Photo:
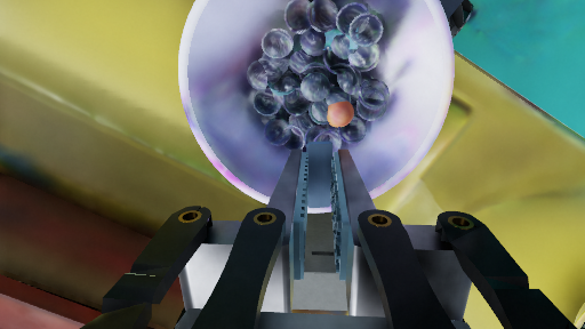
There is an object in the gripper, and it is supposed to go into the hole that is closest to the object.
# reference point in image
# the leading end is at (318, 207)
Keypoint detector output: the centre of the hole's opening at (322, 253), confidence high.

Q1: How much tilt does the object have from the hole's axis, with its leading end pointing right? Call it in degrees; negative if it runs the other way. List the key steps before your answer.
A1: Leading end at (318, 207)
30 mm back along its center line: (319, 151)
If it were straight, that would be at (321, 151)
The difference has a component of 1.2 px left
At about 2.2 px/mm, that's 1.2 / 2.2 = 0.5 mm
Its back end leans asin(0.5 / 30) = 1° that way, so its leading end points right
Answer: 1
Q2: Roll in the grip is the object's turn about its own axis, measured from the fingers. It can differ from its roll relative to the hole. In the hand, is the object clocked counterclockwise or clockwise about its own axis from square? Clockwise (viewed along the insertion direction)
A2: Counterclockwise
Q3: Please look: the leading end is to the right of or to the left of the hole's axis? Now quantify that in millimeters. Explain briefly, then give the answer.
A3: Leading end at (318, 207), hole at (322, 253)
Gap along the axis ≈ 34.5 mm
Pushed straight in, it lands at (316, 261)
Its miss has a component of 5.8 px left
Scale that way ≈ 1.83 px/mm
Offset = 5.8 / 1.83 = 3.2 mm
Answer: 3.2 mm left
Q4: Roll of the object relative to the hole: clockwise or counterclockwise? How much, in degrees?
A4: 6 degrees counterclockwise
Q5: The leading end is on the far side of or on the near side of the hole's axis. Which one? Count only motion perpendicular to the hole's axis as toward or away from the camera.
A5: Near side
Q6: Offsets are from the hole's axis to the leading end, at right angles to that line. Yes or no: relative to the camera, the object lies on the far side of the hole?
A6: No
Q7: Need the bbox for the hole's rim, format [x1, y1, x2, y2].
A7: [311, 251, 334, 255]
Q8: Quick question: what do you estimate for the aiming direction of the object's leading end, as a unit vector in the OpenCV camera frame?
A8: [0.02, 0.91, 0.42]
